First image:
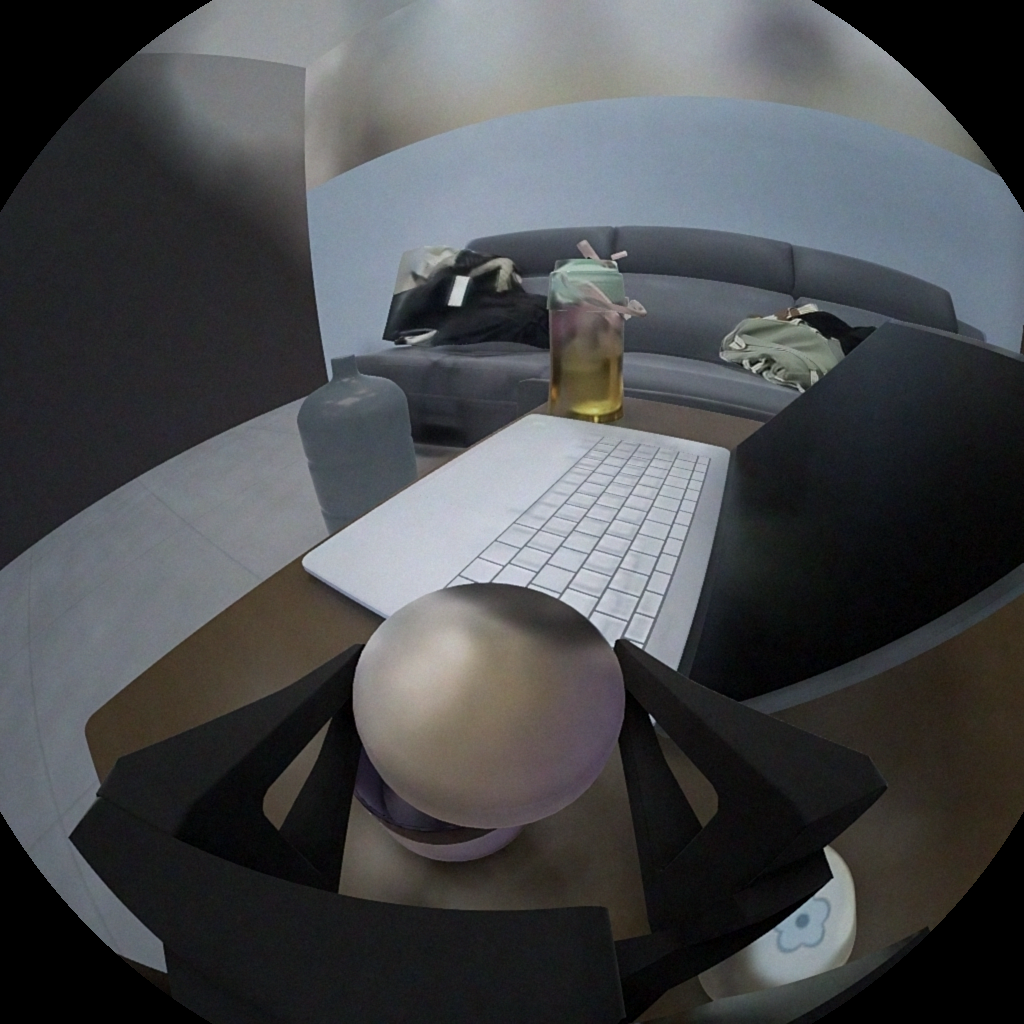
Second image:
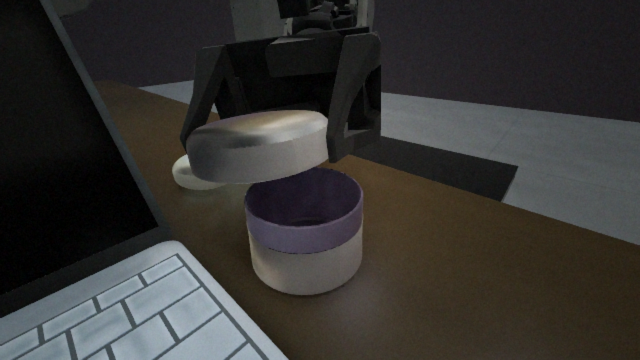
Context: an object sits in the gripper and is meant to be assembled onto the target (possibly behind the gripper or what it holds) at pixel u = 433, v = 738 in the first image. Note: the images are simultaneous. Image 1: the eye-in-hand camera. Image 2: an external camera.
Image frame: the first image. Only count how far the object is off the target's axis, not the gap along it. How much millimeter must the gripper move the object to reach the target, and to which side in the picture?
18 mm to the left

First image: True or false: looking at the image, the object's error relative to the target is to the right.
True

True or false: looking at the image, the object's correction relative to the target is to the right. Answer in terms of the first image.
False

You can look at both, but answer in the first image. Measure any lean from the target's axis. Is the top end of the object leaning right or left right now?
Right

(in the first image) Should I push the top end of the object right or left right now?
Left

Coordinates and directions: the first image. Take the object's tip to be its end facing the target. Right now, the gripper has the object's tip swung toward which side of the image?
Left

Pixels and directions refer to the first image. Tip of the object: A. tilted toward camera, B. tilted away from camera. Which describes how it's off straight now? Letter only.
B
